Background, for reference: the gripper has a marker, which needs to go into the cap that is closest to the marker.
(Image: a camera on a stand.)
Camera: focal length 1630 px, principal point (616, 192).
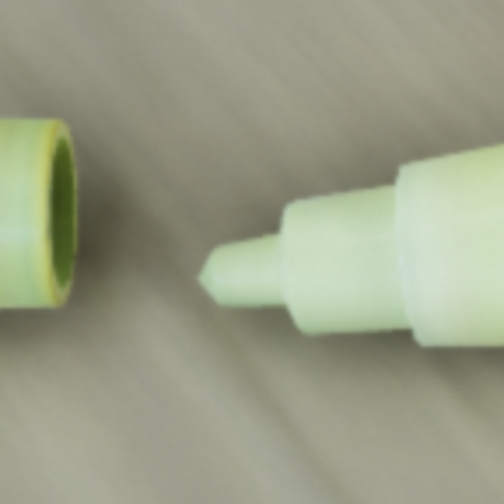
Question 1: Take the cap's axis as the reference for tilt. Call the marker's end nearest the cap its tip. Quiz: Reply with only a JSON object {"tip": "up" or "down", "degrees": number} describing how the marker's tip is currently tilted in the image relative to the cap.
{"tip": "down", "degrees": 6}
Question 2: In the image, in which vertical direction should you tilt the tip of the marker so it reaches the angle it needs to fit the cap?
Up
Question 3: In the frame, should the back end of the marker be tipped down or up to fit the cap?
down
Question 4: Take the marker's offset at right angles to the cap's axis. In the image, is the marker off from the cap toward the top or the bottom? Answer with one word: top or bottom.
bottom
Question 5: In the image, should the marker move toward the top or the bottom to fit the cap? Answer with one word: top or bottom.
top
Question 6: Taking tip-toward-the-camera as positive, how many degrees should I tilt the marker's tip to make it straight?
12 degrees
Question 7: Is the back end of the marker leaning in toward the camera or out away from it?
toward
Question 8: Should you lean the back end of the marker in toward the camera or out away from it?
away
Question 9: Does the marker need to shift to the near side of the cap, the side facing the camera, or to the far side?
near
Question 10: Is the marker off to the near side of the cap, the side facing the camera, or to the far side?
far
